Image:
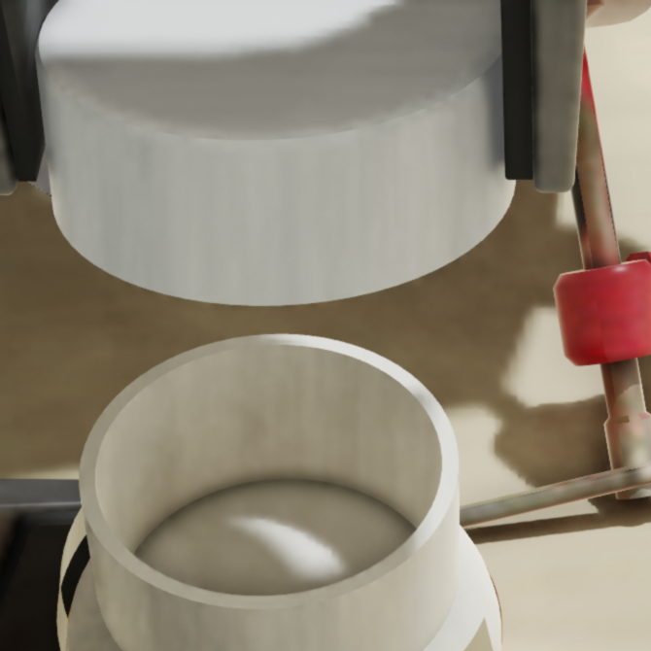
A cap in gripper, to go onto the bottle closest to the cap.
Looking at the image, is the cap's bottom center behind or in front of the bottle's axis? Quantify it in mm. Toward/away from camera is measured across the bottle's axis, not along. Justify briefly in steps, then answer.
Bottom at (282, 180), bottle at (267, 463)
Gap along the axis ≈ 38.0 mm
Pushed straight on, it lands at (303, 416)
Its miss has a component of 43.0 px away from the viewer
Scale that way ≈ 5.82 px/mm
Offset = 43.0 / 5.82 = 7.4 mm
Answer: Behind, 7.4 mm
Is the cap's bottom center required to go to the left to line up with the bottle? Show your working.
Bottom at (282, 180), bottle at (267, 463)
Gap along the axis ≈ 38.0 mm
Pushed straight on, it lands at (303, 416)
Its miss has a component of 40.2 px to the right
Scale that way ≈ 8.14 px/mm
Offset = 40.2 / 8.14 = 4.9 mm
Answer: Yes
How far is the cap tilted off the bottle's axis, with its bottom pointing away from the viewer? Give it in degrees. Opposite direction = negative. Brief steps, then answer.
If it were straight, the cap would be seen about 50° from end-on
It's seen about 60° from end-on
Its rear end leans 60 - 50 = 10° away from the viewer, so its bottom points toward the viewer
Answer: -10
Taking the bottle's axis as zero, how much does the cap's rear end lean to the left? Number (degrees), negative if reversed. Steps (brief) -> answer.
Bottom at (282, 180)
10 mm back along its center line: (278, 102)
If it were straight, that would be at (276, 111)
The difference has a component of 2.7 px to the right
At about 9.04 px/mm, that's 2.7 / 9.04 = 0.3 mm
Its rear end leans asin(0.3 / 10) = 2° that way, so its bottom points to the left
Answer: -2
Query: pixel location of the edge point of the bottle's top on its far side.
(255, 331)
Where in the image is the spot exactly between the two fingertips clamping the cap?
(283, 103)
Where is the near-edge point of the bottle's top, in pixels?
(280, 608)
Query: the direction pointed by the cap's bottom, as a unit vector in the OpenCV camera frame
[0.07, 0.81, 0.59]
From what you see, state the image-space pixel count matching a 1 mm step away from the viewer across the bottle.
5.9
